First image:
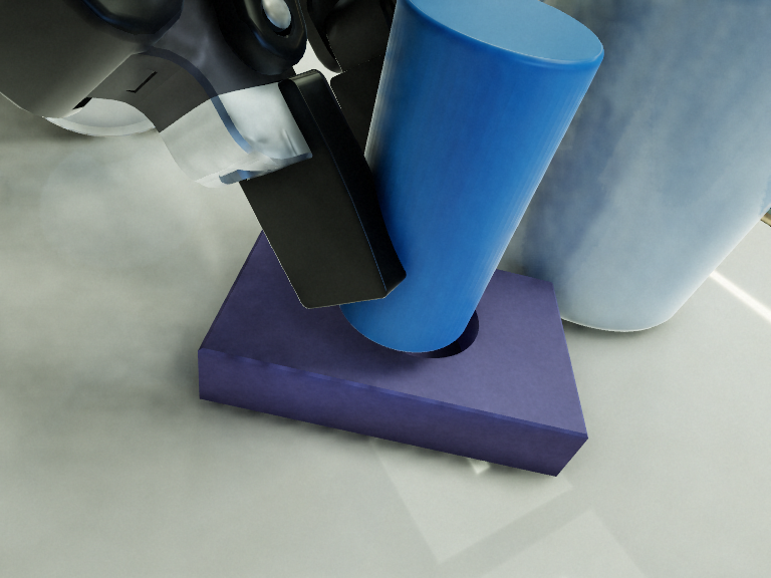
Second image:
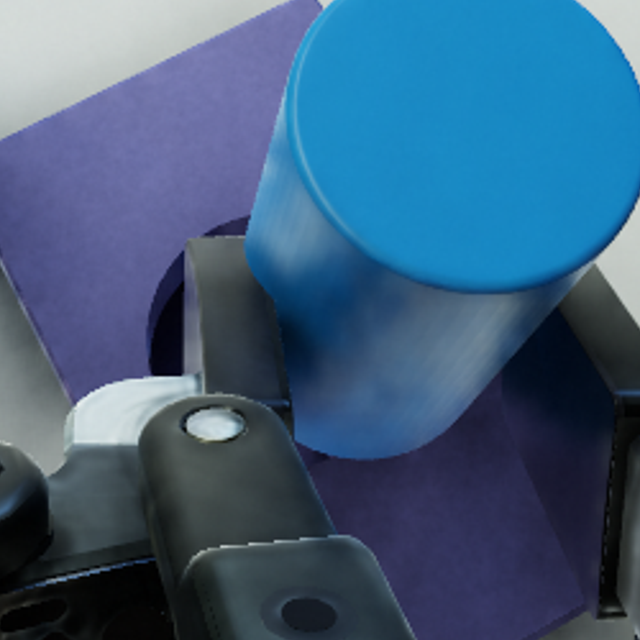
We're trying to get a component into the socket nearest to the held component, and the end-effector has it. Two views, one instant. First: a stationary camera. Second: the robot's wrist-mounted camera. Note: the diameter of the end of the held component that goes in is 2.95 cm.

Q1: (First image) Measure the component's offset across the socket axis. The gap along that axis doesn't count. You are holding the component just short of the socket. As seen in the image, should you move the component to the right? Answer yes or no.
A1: Yes
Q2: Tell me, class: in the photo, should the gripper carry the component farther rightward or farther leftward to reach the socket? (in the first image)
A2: It should carry it farther rightward.
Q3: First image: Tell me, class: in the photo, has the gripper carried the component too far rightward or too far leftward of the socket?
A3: It has carried it too far leftward.
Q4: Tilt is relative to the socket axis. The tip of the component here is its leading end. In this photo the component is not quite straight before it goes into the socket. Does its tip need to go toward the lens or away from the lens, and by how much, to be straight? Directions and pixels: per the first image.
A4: Toward the lens, 4°
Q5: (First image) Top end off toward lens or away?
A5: toward
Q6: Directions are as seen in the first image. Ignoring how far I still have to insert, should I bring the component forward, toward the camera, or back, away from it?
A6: I should bring it back.
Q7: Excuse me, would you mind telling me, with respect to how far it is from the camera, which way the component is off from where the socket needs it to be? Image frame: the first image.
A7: Too near the camera
